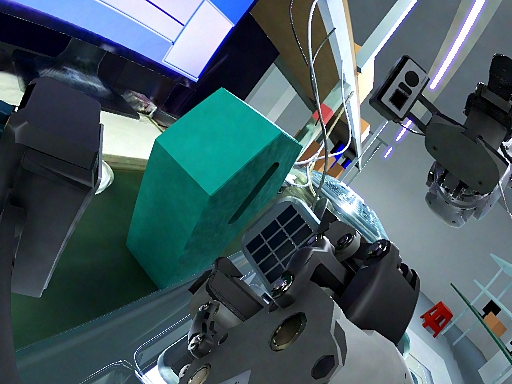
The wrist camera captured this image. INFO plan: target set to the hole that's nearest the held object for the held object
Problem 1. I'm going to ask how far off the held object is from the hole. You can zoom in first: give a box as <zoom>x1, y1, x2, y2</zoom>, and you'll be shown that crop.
<zoom>180, 120, 320, 260</zoom>
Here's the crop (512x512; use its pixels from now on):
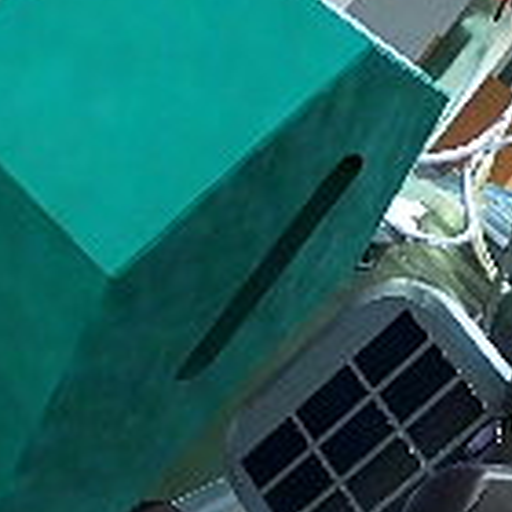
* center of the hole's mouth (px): (268, 272)
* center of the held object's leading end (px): (308, 351)
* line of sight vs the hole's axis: 73 degrees
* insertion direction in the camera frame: [-0.71, -0.64, 0.29]
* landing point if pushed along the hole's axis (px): (252, 299)
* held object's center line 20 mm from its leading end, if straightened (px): (387, 424)

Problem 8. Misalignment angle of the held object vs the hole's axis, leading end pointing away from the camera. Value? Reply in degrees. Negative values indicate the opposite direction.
+12

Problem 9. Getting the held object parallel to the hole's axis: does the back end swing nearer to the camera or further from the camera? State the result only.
further

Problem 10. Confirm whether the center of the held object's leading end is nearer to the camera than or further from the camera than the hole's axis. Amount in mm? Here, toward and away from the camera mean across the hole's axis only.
Hard to tell from this view: somewhere between 3 mm nearer and 7 mm further. I'd look again from closer, or from another side.

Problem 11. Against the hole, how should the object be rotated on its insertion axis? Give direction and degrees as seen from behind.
Anticlockwise 3°

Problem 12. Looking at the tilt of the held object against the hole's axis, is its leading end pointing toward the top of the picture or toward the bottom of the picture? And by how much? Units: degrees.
10 degrees up
